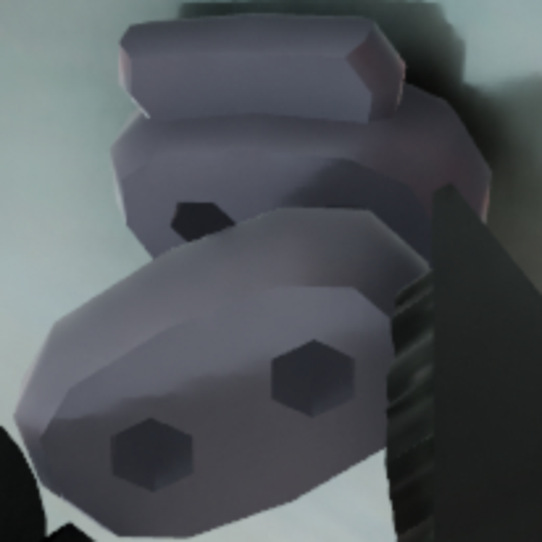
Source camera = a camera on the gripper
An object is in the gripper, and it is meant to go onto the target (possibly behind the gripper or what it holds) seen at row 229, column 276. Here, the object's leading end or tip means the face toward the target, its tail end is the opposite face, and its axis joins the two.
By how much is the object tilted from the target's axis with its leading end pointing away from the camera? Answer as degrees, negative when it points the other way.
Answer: +22
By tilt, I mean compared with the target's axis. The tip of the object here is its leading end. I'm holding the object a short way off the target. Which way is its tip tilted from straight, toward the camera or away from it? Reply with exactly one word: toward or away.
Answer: away
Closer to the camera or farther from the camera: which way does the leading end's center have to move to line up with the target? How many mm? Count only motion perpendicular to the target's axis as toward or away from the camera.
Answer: farther, 1 mm
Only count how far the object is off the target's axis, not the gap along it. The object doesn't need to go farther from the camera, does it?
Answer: Yes, it does.
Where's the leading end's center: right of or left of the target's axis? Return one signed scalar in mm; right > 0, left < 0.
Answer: 0
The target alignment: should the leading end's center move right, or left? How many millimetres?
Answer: 0 mm
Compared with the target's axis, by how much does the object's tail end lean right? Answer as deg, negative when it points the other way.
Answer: +13
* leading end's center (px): (233, 334)
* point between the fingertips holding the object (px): (230, 332)
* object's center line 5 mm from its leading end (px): (232, 390)
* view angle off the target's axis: 50°
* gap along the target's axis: 8 mm
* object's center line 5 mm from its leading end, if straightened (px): (200, 407)
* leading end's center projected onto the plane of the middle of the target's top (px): (285, 223)
